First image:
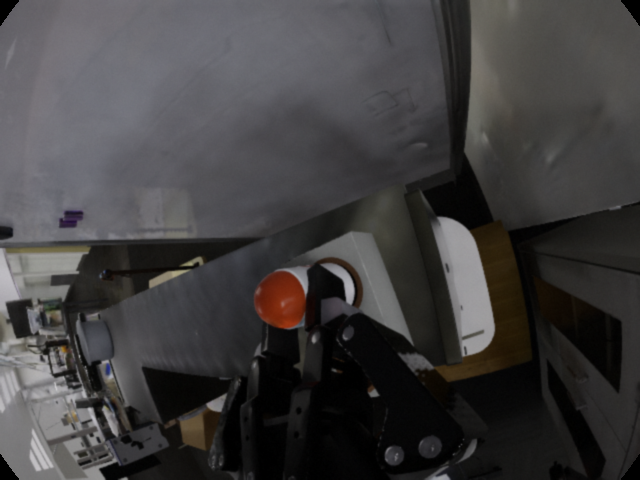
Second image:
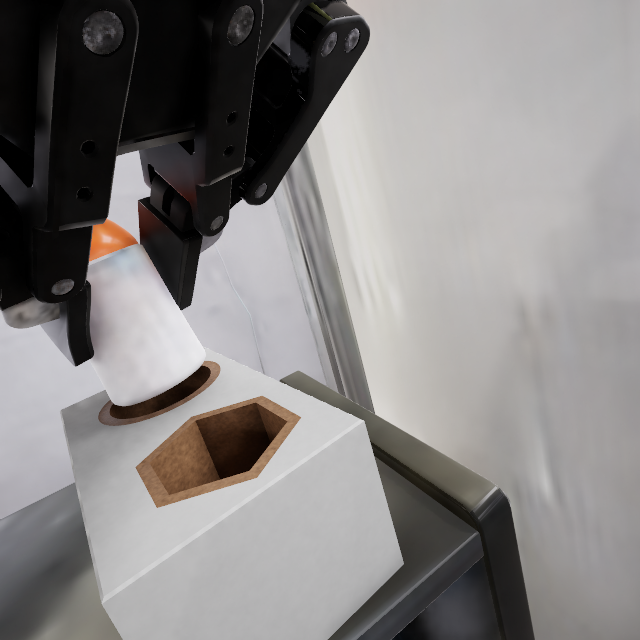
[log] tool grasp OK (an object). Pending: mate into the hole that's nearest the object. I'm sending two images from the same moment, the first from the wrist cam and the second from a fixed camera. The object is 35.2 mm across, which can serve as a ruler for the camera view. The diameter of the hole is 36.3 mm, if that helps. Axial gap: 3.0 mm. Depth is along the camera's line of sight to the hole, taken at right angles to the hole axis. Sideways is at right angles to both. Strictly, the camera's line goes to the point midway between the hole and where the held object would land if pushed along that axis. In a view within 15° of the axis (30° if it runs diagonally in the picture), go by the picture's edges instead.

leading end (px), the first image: [331, 290]
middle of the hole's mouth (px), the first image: [331, 290]
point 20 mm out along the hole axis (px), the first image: [317, 295]
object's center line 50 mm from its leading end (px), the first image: [277, 300]
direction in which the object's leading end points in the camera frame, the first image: [0.57, 0.05, 0.82]
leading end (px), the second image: [163, 379]
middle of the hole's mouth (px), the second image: [161, 389]
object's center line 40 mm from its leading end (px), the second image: [105, 279]
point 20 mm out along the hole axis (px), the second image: [139, 339]
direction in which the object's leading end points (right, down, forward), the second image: [0.38, 0.88, 0.28]
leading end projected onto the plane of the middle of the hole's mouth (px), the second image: [166, 387]
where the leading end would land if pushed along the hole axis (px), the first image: [333, 289]
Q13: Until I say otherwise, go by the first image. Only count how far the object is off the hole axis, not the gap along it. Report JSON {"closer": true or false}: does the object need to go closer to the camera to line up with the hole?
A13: {"closer": false}
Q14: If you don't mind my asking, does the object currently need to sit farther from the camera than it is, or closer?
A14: farther
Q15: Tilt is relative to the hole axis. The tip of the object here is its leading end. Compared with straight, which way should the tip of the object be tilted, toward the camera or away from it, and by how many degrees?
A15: Away from the camera, 5°
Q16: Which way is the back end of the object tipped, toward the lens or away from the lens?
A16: Away from the lens
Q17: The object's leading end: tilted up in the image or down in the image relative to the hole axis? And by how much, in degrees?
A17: down, 5 degrees
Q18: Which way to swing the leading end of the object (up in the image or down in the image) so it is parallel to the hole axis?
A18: up
